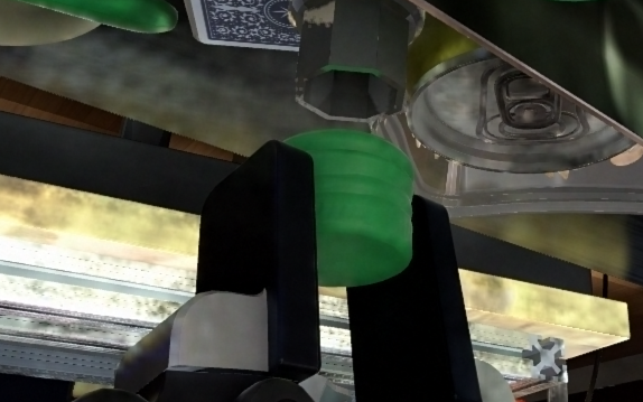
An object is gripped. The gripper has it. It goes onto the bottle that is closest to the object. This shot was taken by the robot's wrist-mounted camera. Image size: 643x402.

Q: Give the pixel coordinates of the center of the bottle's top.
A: (349, 95)

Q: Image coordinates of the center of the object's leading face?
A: (338, 162)

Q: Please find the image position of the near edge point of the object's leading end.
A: (342, 124)

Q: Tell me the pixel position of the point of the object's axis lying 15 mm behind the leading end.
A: (334, 243)

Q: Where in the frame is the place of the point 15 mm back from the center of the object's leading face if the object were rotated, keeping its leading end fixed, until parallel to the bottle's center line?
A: (331, 245)

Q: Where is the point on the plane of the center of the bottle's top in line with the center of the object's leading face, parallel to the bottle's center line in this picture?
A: (344, 101)

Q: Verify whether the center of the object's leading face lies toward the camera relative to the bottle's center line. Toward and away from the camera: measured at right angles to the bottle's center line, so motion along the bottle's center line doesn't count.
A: No

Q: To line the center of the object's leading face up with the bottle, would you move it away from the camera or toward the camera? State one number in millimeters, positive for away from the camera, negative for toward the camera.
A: -2

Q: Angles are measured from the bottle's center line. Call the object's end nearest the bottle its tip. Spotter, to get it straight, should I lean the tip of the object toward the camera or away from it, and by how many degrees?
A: Toward the camera, 3°

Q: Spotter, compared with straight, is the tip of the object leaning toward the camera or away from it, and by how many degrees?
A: Away from the camera, 3°

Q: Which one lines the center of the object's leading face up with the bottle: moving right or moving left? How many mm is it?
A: Right, 1 mm

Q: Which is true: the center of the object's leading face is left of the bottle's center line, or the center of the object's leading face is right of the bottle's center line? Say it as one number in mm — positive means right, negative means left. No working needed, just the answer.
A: -1
